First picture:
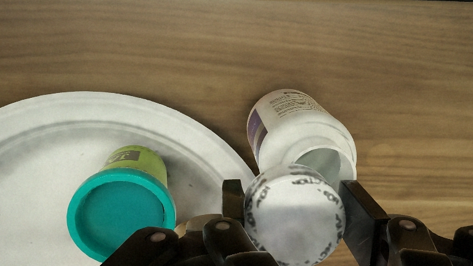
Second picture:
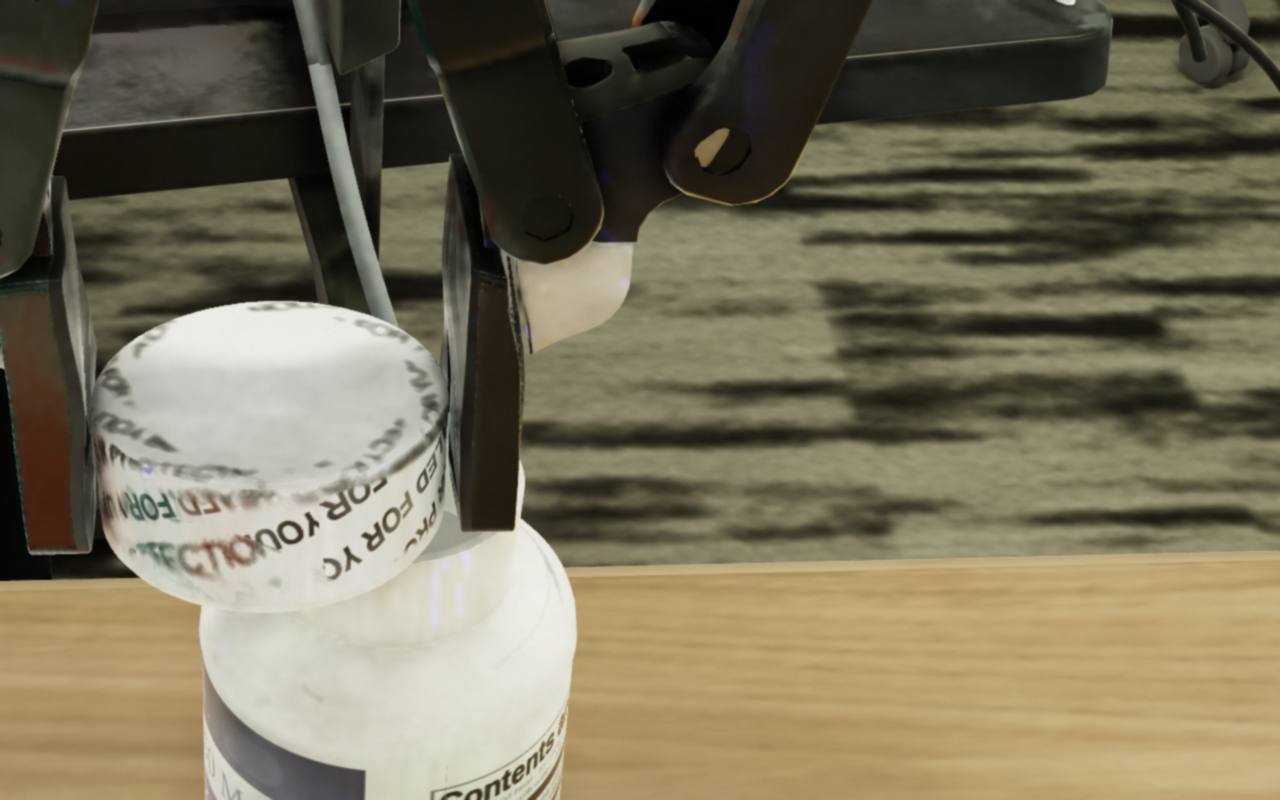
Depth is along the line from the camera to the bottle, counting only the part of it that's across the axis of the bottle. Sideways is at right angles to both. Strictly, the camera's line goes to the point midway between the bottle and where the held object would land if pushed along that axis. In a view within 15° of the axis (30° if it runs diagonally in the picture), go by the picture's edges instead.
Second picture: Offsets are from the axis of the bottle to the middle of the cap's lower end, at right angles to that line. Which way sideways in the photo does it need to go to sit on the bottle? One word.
right
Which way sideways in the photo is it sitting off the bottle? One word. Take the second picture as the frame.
left
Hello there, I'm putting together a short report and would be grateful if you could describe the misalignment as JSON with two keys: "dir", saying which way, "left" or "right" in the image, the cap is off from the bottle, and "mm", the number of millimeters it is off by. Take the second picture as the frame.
{"dir": "left", "mm": 13.8}
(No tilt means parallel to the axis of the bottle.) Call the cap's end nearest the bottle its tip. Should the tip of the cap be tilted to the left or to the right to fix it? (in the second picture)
The tip should be tilted to the left.
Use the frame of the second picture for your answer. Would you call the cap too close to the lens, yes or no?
Yes
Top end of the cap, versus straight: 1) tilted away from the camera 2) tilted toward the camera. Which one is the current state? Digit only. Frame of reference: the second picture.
1
